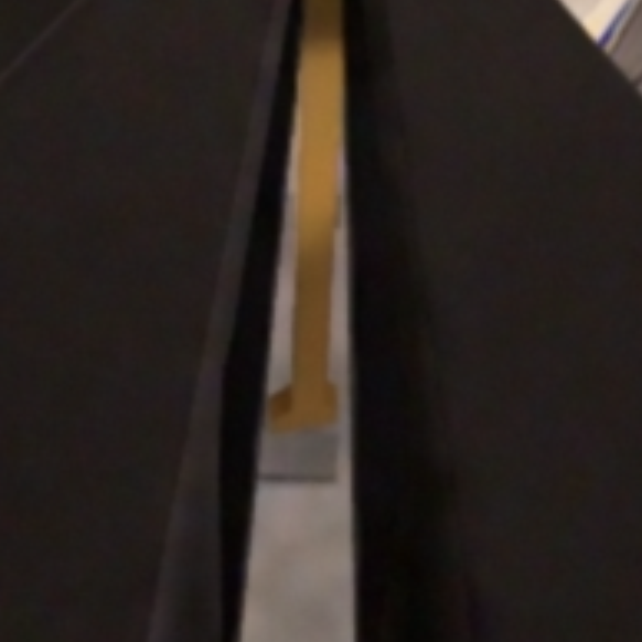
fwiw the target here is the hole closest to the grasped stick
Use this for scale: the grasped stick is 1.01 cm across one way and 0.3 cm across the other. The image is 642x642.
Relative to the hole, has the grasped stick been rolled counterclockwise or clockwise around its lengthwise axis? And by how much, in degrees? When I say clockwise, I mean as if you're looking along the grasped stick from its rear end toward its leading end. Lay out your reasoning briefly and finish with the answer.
Across its leading end, its midline runs from [269, 421] to [338, 409]
Matched to the hole, that would run from [269, 415] to [338, 416]
So it's rolled about 9° counterclockwise
=> 9° counterclockwise

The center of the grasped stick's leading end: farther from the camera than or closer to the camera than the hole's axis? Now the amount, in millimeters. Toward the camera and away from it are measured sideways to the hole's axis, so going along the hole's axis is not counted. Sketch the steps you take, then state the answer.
Leading end at [303, 415], hole at [297, 457]
Gap along the axis ≈ 21.3 mm
Pushed straight in, it lands at [299, 495]
Its miss has a component of 37.9 px closer to the camera
Scale that way ≈ 8.63 px/mm
Offset = 37.9 / 8.63 = 4.4 mm
=> 4.4 mm closer

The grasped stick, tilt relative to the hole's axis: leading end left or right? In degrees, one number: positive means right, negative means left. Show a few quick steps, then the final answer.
Leading end at [303, 415]
50 mm back along its center line: [311, 188]
If it were straight, that would be at [317, 189]
The difference has a component of 6.4 px left
At about 7.9 px/mm, that's 6.4 / 7.9 = 0.8 mm
Its rear end leans asin(0.8 / 50) = 1° that way, so its leading end points right
=> +1

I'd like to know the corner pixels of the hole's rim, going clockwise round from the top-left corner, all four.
[257, 432], [339, 434], [339, 483], [254, 481]

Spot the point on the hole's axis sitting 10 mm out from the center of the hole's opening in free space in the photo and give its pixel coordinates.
[299, 421]

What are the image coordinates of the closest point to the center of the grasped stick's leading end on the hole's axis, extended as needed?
[302, 377]
